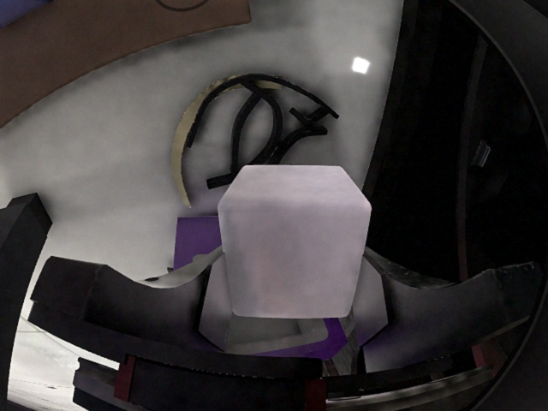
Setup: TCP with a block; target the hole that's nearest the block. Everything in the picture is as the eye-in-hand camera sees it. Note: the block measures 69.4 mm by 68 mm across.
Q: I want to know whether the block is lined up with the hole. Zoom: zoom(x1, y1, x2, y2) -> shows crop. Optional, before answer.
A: zoom(130, 150, 390, 410)
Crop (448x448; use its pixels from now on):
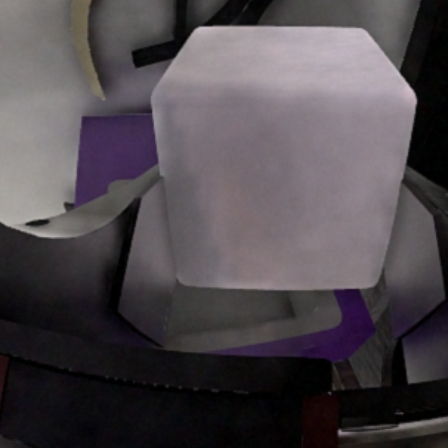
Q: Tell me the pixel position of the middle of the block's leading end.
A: (278, 230)
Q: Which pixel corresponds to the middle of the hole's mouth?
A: (214, 251)
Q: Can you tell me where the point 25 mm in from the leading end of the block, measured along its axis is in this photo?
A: (279, 178)
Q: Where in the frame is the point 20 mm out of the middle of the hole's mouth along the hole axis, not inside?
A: (218, 224)
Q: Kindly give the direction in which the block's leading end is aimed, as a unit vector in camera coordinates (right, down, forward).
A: [0.01, 0.92, 0.39]
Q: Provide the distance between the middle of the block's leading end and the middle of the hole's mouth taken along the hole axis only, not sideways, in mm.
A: 15.2
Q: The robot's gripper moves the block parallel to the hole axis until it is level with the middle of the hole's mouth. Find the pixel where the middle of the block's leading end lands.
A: (271, 250)
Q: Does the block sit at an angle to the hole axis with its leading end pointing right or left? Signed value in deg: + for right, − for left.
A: 11
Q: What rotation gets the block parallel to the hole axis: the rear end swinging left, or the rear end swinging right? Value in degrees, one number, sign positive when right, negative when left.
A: 11
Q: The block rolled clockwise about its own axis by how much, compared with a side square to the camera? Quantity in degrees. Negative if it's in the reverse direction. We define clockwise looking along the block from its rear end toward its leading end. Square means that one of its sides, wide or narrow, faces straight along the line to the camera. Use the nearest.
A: -2
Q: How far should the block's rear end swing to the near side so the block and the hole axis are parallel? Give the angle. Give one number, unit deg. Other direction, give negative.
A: 13
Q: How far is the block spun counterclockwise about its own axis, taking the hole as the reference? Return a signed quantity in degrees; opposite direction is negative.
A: -17
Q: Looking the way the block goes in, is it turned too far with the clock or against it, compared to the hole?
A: With it
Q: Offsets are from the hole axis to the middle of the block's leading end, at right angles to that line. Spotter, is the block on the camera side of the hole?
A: No
